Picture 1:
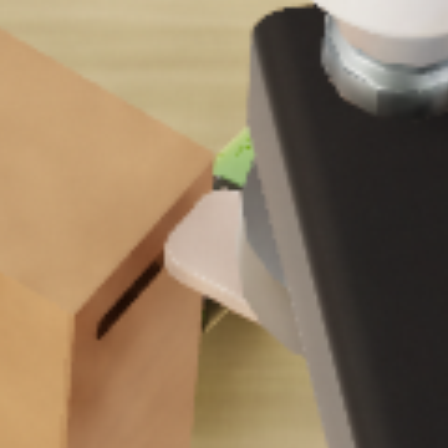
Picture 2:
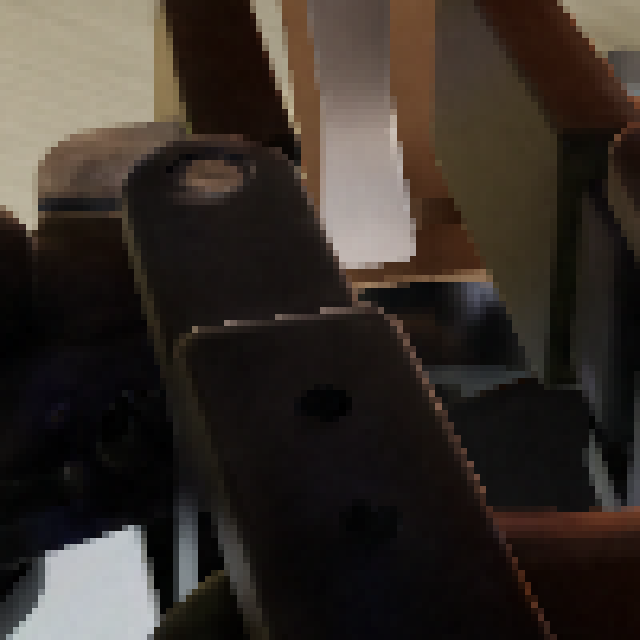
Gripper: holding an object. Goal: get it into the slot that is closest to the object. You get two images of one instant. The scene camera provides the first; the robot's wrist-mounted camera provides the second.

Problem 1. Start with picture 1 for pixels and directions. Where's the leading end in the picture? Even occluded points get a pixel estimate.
(184, 222)
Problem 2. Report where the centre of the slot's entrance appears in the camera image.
(131, 294)
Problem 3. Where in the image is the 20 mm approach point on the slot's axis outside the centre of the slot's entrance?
(293, 390)
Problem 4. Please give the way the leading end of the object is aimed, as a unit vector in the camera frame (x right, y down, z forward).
[-0.81, -0.49, 0.32]
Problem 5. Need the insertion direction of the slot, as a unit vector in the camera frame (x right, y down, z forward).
[-0.81, -0.49, 0.32]
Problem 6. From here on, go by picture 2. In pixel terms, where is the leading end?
(368, 255)
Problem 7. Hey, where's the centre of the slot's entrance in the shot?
(421, 213)
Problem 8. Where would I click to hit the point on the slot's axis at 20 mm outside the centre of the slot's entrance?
(421, 162)
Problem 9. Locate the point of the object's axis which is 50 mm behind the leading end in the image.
(357, 122)
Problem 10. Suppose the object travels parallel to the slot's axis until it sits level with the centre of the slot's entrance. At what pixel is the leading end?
(368, 257)
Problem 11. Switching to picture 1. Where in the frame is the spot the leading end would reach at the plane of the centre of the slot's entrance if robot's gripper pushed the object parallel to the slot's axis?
(176, 217)
